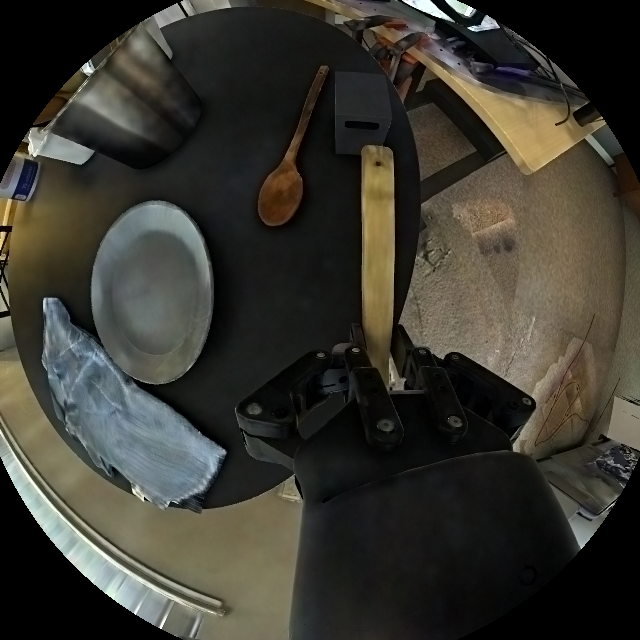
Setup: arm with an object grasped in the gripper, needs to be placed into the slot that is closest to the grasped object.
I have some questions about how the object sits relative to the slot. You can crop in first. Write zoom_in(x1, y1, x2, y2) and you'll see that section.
zoom_in(260, 60, 450, 250)
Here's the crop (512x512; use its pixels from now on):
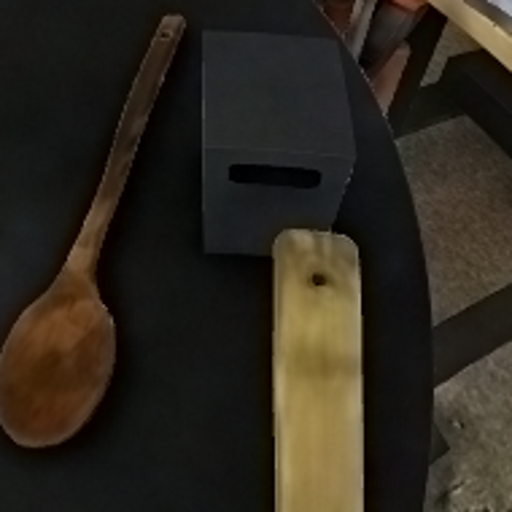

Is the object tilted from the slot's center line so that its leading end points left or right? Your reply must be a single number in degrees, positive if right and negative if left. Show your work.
Leading end at (315, 235)
50 mm back along its center line: (322, 380)
If it were straight, that would be at (323, 385)
The difference has a component of 1.3 px left
At about 3.7 px/mm, that's 1.3 / 3.7 = 0.4 mm
Its rear end leans asin(0.4 / 50) = 0° that way
=> 0

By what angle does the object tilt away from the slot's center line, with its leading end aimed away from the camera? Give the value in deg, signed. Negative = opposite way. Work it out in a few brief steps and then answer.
Leading end at (315, 235)
50 mm back along its center line: (322, 380)
If it were straight, that would be at (323, 385)
The difference has a component of 4.4 px toward the camera
At about 1.25 px/mm, that's 4.4 / 1.25 = 3.5 mm
Its rear end leans asin(3.5 / 50) = 4° that way, so its leading end points away from the camera
=> 4

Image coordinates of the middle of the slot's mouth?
(274, 175)

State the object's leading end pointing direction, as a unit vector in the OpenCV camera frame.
[0.04, -1.00, -0.07]

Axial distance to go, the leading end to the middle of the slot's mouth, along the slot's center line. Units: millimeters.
20.0 mm

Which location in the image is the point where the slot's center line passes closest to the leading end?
(277, 226)

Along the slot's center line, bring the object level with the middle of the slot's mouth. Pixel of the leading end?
(311, 184)
